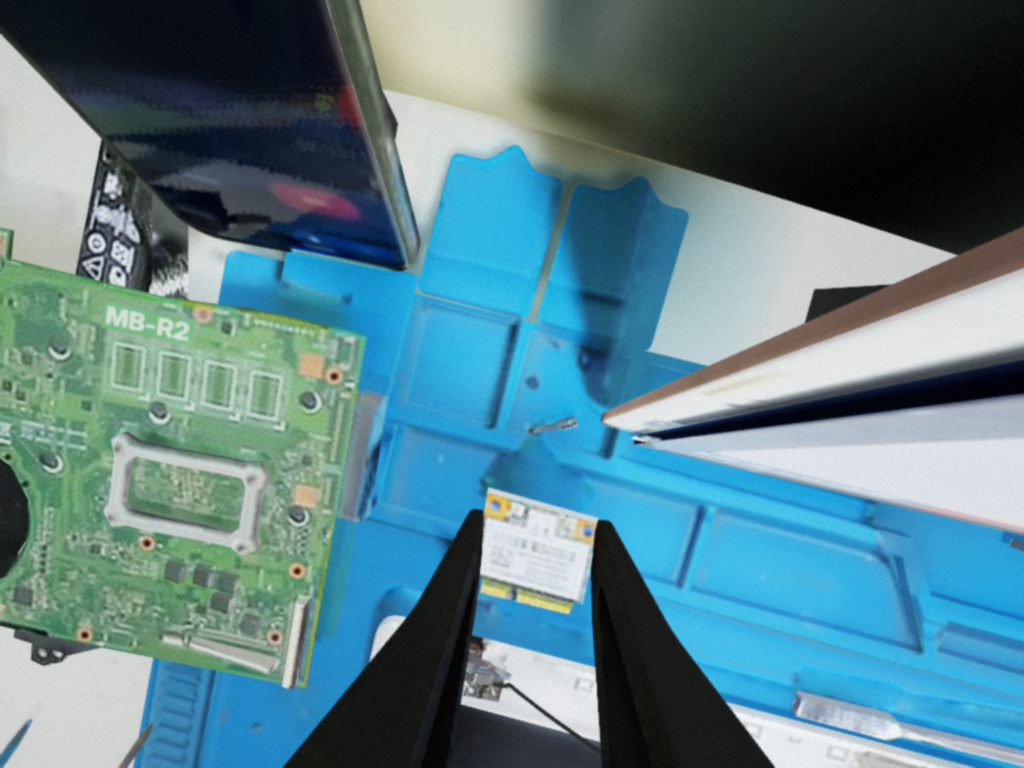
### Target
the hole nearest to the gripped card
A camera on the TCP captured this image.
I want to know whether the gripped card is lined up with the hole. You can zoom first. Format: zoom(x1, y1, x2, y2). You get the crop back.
zoom(330, 130, 960, 760)
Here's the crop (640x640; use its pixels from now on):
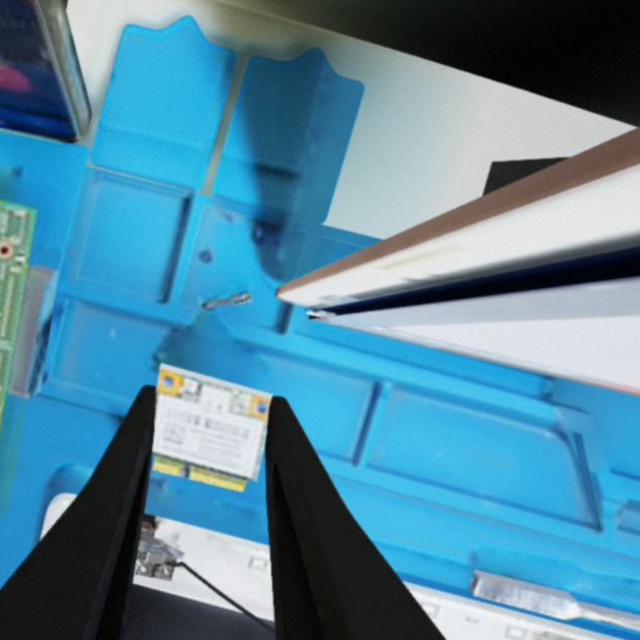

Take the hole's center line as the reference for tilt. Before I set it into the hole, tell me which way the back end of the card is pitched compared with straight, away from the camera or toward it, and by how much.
Away from the camera by 4°

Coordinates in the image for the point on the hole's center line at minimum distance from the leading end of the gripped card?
(210, 418)

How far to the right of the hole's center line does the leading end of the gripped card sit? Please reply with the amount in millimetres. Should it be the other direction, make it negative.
-1

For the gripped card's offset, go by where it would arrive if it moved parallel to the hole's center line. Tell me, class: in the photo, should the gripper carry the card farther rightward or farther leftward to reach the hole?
It should carry it farther rightward.

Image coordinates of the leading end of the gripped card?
(207, 425)

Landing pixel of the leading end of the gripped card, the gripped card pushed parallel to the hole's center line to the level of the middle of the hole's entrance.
(207, 387)

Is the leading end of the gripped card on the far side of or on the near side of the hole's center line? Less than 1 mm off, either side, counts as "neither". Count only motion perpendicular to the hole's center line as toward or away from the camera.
Far side

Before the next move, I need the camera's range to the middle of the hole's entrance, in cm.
14.5 cm

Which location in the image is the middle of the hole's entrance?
(209, 381)

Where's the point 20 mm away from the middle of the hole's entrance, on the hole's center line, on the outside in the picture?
(210, 407)
